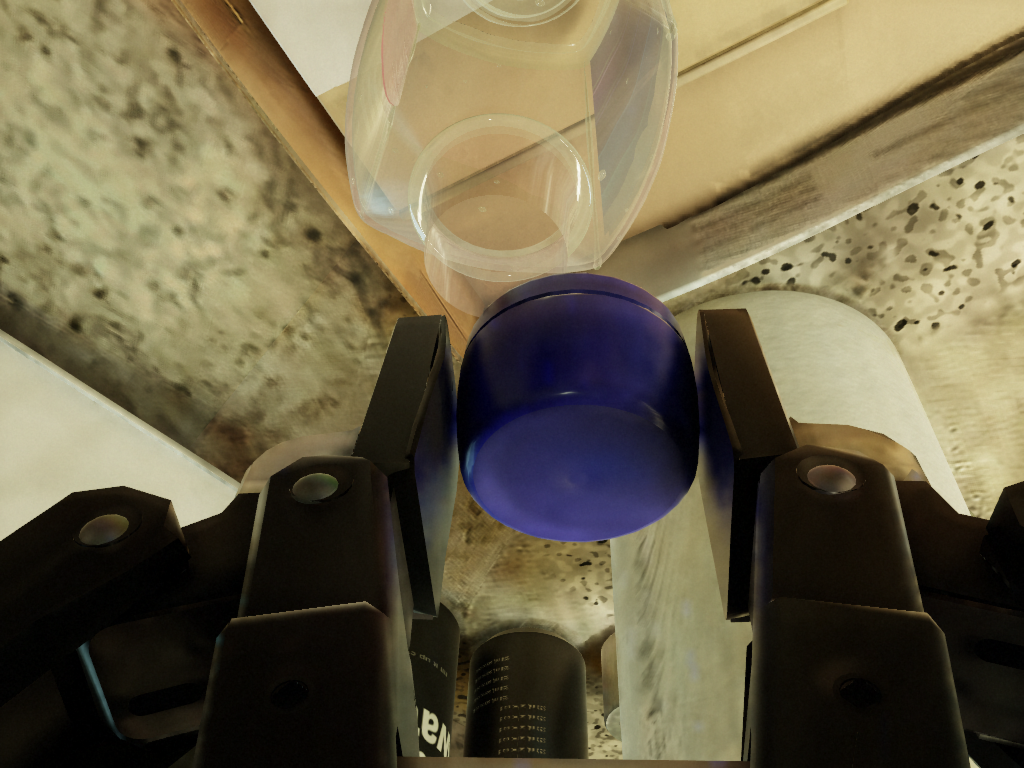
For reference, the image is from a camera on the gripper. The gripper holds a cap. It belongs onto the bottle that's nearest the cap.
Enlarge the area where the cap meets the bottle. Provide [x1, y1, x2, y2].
[410, 110, 860, 560]
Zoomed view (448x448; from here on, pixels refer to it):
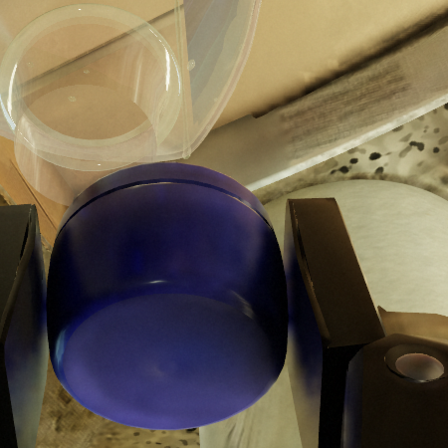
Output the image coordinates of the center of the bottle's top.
(85, 149)
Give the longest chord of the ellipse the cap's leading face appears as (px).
218
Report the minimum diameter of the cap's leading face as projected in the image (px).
159
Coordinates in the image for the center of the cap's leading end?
(164, 244)
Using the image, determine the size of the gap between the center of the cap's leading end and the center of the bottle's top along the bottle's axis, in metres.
0.0255
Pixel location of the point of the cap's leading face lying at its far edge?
(159, 318)
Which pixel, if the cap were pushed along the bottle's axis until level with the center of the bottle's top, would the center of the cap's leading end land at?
(161, 146)
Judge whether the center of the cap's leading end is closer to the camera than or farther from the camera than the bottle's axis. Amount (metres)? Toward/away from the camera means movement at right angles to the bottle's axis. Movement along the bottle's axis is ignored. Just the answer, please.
0.0010 m closer
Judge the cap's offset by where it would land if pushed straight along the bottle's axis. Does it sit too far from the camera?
No.
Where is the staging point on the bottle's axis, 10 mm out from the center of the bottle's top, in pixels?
(82, 184)
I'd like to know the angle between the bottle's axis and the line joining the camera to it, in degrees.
32
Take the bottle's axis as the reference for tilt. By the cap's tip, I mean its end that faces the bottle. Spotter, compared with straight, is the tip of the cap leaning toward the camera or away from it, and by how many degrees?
Toward the camera, 6°
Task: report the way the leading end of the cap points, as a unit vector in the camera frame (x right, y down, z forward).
[0.03, -0.70, 0.71]
